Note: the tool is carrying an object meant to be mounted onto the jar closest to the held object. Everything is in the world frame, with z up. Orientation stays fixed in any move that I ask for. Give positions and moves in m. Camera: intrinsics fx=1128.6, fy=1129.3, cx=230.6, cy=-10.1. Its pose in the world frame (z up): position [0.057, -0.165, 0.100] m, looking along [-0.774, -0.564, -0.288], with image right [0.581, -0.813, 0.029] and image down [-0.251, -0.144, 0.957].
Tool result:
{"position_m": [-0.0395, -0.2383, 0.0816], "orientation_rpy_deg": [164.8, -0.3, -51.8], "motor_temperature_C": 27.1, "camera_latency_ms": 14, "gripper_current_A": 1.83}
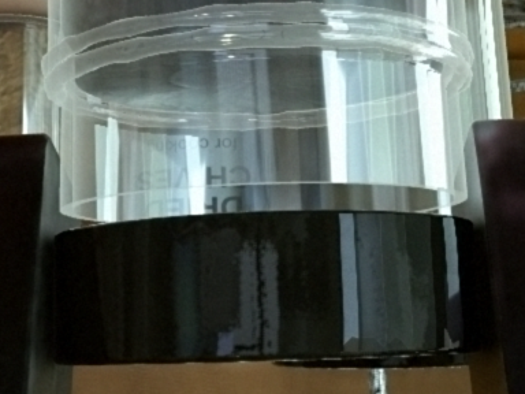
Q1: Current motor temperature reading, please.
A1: 27.1 C
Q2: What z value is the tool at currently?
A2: 0.0816 m
